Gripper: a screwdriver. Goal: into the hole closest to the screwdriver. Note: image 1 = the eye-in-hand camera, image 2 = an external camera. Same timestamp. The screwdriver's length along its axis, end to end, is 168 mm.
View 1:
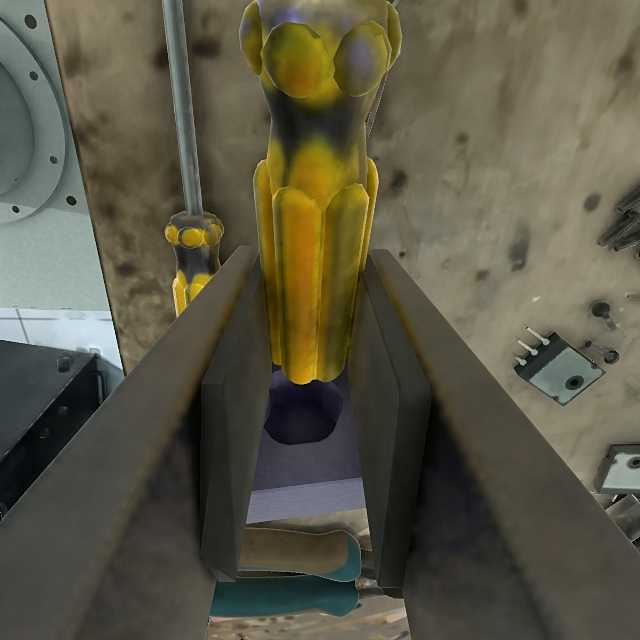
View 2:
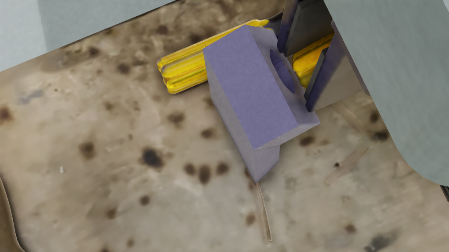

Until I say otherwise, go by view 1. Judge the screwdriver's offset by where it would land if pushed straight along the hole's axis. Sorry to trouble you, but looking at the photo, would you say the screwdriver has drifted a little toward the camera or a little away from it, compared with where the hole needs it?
away

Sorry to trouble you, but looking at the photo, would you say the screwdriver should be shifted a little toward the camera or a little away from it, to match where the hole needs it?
toward

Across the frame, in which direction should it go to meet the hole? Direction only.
left
